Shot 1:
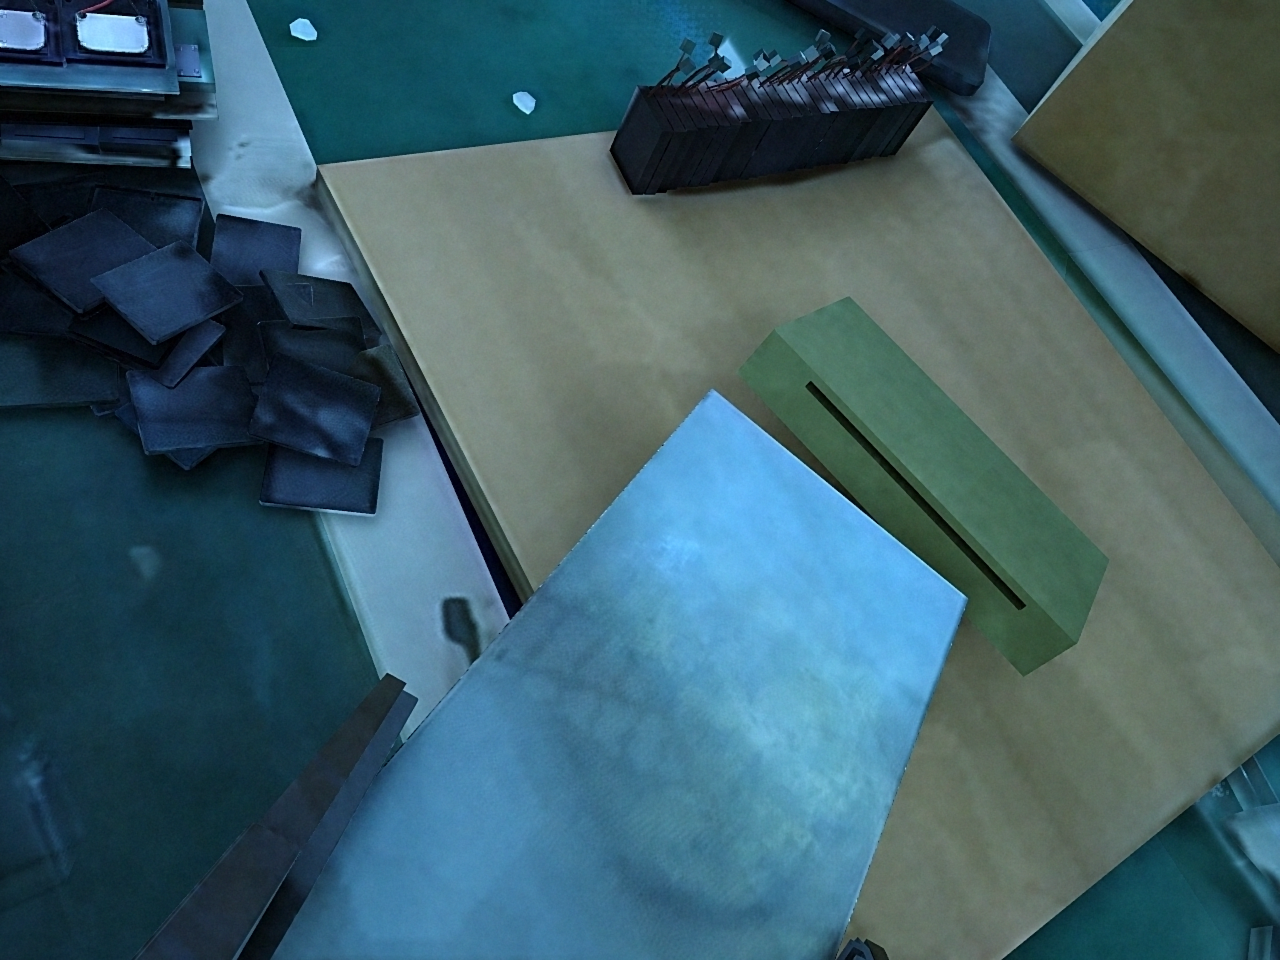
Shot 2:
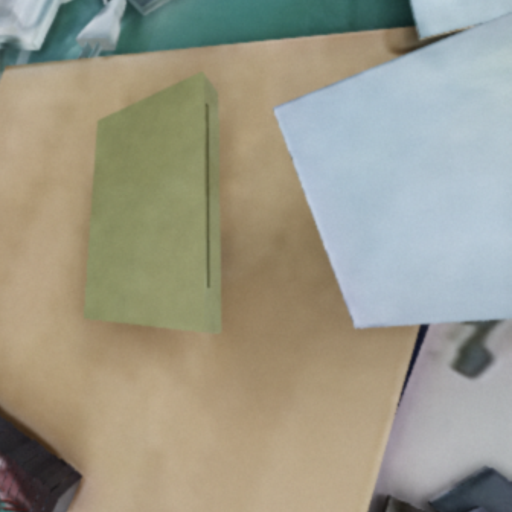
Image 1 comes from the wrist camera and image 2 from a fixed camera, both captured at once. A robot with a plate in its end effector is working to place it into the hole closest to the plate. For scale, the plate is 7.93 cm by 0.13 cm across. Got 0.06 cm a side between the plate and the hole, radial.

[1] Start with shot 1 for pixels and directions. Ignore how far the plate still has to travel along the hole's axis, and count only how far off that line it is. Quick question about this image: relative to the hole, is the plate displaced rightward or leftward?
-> It's displaced leftward.
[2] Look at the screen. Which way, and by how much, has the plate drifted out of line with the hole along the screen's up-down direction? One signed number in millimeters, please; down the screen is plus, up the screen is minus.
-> -8.4 mm
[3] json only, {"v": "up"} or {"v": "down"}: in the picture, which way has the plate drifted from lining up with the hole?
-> {"v": "up"}
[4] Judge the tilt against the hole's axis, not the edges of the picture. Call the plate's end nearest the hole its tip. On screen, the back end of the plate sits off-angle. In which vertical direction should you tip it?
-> Up
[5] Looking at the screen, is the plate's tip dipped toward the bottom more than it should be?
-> No
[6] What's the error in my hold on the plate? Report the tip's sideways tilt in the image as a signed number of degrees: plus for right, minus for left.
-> -3°
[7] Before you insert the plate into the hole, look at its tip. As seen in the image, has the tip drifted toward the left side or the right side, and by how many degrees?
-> The left side, 3 degrees
